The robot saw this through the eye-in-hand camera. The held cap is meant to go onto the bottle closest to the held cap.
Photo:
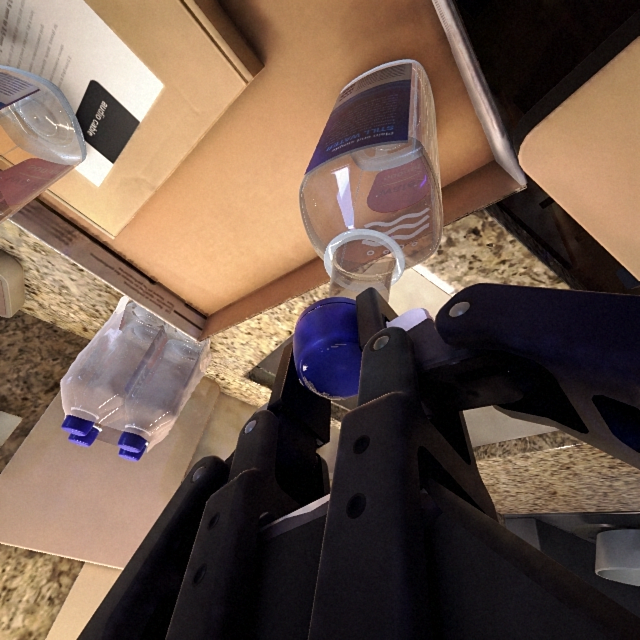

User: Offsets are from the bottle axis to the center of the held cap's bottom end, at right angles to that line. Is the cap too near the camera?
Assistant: No
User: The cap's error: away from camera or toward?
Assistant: Away from the camera.
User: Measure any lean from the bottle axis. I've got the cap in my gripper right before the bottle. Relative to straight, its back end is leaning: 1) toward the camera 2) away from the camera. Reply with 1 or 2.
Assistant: 1
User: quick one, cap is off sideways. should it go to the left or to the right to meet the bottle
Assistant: to the right
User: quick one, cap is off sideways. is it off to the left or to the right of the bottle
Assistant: to the left
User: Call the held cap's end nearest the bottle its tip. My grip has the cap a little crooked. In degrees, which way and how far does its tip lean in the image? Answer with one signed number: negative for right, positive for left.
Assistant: 13°
